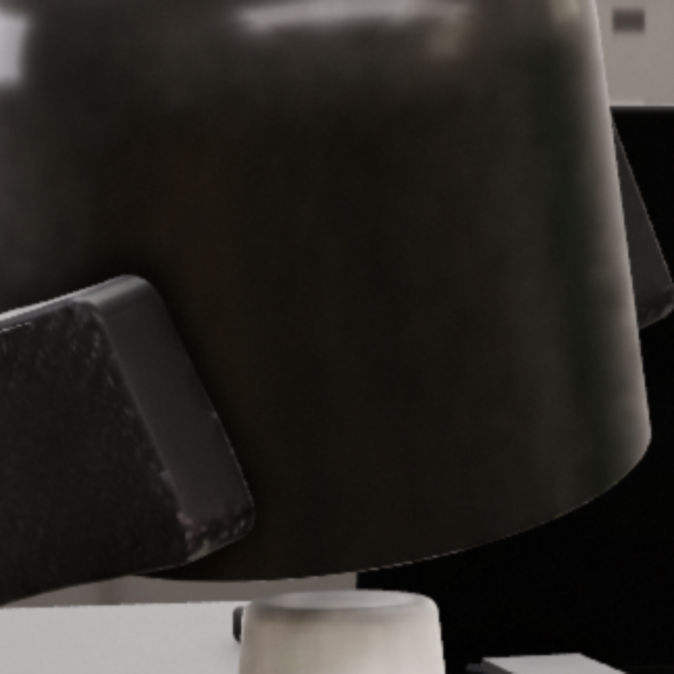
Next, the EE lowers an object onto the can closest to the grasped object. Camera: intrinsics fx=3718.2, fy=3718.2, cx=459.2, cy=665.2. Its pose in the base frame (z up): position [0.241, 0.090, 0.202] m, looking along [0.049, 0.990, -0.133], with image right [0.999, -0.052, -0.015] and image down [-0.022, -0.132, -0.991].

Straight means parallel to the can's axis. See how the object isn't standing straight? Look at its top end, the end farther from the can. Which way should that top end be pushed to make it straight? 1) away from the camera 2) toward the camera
1
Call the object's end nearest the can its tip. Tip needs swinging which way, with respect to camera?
Toward the camera.
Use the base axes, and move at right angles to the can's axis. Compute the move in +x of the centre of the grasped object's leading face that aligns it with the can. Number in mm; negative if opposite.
0.0
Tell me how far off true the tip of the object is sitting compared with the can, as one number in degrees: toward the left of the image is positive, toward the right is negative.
-7°
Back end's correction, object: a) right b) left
a
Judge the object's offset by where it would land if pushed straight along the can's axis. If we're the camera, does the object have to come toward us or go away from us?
away from us
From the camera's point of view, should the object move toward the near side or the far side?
Toward the far side.
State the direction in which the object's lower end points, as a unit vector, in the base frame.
[0.12, 0.23, -0.96]
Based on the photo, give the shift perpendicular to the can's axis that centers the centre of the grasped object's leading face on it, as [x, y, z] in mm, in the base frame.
[0.0, 3.4, 0.0]
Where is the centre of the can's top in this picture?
(340, 599)
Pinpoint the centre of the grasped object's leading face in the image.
(339, 469)
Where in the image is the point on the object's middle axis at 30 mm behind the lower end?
(288, 121)
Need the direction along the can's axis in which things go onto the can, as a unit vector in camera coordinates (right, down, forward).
[0.02, 0.99, 0.13]
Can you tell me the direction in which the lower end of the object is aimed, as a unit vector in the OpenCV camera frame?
[0.13, 0.92, 0.36]
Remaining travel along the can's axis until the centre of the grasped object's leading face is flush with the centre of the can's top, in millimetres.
11.4 mm
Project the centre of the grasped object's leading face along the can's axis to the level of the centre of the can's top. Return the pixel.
(342, 604)
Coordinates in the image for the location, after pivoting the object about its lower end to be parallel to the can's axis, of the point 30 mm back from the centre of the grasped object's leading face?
(332, 108)
